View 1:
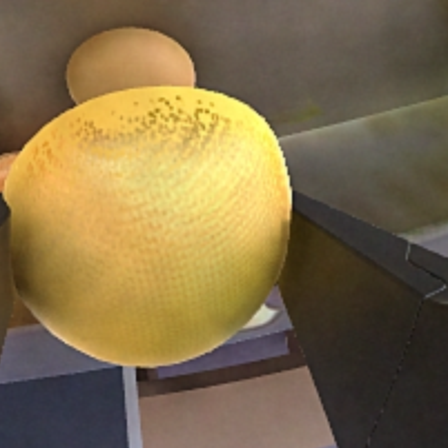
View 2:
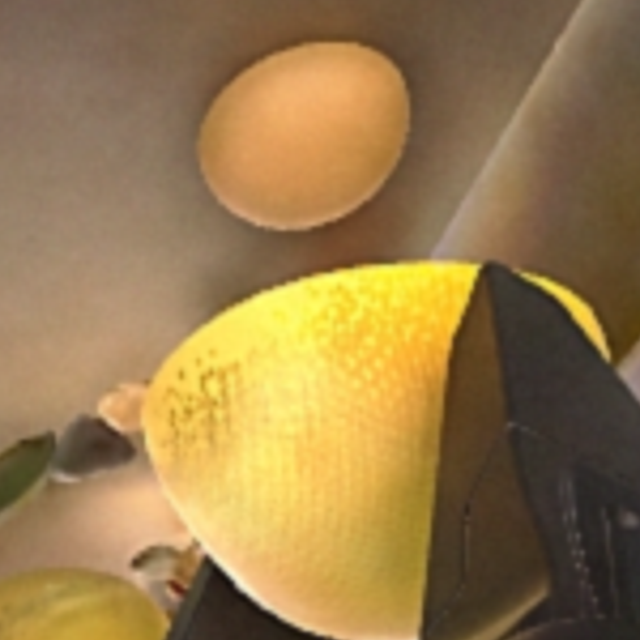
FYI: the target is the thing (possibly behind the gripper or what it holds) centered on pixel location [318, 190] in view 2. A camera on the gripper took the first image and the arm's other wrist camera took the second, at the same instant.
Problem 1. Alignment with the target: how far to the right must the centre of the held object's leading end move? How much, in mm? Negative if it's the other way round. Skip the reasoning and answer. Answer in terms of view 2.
-2.0
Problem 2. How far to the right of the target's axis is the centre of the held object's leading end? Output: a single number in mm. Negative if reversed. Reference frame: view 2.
2.0
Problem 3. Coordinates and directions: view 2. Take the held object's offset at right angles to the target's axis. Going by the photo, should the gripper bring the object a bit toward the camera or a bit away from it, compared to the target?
A bit toward the camera, 1.4 mm.
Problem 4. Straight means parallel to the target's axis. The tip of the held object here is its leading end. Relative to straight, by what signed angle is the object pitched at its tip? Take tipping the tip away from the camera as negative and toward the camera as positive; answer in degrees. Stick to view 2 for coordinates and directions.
+4°
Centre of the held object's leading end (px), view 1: (151, 212)
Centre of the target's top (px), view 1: (135, 103)
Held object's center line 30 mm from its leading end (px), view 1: (162, 345)
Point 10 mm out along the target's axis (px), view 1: (139, 128)
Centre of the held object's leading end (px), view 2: (386, 394)
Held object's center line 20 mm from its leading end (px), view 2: (425, 540)
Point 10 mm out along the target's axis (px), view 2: (331, 244)
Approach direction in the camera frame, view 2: [-0.22, -0.81, 0.54]
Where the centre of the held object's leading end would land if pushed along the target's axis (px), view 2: (333, 194)
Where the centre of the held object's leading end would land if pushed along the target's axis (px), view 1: (136, 111)
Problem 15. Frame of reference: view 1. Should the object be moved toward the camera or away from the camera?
toward the camera
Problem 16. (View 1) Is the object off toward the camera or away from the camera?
away from the camera
